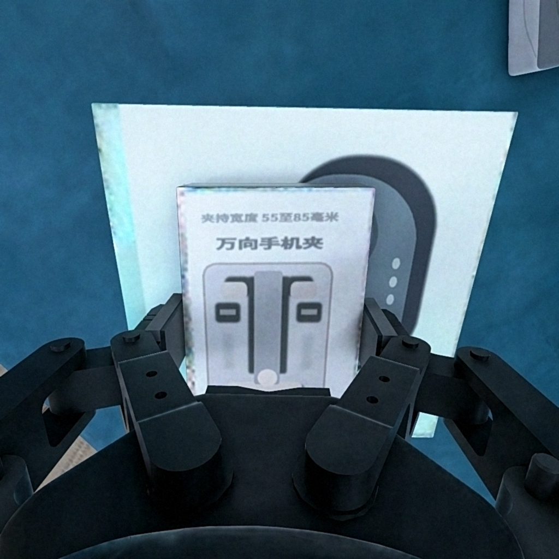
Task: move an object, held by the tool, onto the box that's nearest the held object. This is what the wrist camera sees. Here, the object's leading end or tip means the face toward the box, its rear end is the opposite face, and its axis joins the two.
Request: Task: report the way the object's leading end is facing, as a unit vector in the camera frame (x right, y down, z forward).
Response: [0.01, -0.32, 0.95]
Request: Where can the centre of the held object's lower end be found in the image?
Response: (272, 309)
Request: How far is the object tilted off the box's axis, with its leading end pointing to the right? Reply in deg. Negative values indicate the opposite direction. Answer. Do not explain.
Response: 0
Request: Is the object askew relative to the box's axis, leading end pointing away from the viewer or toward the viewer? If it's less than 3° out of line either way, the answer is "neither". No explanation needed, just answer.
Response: Away
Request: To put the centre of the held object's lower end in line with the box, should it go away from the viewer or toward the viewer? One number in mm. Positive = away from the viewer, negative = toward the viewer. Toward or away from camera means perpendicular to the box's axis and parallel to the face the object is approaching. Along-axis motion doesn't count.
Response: -1
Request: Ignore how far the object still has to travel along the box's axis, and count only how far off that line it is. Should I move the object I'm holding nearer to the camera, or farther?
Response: I should move it nearer.
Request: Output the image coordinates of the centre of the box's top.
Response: (295, 301)
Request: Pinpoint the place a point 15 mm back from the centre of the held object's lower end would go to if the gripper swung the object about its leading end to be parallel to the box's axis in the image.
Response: (271, 326)
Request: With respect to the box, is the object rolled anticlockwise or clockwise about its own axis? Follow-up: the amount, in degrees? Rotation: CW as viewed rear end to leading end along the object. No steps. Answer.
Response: 0°
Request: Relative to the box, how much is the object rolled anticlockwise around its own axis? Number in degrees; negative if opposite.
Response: 0
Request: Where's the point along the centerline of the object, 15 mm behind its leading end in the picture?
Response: (271, 323)
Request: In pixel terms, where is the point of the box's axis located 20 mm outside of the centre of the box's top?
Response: (296, 323)
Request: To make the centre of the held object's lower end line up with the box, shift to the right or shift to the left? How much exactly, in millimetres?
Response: 10 mm right
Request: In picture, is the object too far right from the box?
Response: No
